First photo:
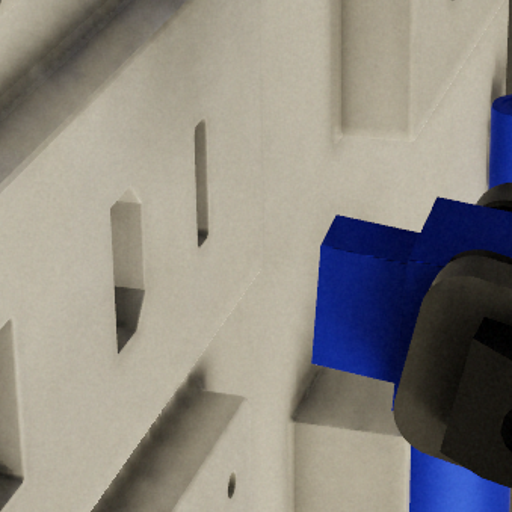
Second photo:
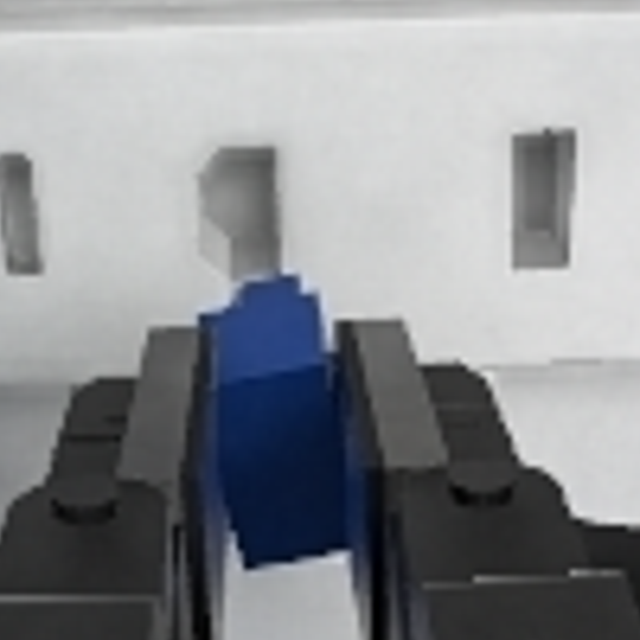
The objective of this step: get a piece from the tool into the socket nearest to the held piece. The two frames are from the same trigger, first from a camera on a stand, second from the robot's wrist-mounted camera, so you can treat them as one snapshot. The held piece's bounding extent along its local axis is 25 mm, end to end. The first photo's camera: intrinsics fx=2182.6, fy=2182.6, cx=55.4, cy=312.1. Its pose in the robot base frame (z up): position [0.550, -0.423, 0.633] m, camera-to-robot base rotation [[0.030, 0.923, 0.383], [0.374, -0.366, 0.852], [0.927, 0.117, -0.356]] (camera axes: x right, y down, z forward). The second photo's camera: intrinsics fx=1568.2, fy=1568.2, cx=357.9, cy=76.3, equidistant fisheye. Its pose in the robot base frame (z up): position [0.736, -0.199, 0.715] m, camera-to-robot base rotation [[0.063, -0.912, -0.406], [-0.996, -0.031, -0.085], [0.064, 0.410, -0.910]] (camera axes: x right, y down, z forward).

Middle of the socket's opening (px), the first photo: (129,264)
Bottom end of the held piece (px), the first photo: (326,284)
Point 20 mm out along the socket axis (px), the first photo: (295,283)
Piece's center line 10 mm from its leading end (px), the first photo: (414,304)
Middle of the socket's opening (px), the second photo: (236,216)
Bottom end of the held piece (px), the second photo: (277,347)
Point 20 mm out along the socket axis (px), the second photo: (235,305)
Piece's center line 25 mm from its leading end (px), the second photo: (282,469)
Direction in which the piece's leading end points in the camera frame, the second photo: [-0.07, -0.30, 0.95]
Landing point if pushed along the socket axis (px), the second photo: (273,233)
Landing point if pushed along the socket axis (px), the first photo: (116,260)

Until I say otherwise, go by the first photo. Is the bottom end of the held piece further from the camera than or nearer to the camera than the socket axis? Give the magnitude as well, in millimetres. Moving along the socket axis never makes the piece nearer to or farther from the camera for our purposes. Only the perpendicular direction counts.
Nearer, 5 mm

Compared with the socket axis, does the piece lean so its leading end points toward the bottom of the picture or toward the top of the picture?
Up

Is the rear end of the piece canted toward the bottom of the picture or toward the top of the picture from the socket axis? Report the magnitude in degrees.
Down, 6°

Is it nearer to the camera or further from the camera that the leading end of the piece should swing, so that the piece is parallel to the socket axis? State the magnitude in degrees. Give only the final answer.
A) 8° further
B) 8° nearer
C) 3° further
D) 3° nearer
C

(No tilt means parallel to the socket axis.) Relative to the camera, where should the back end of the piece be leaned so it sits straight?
Toward the camera
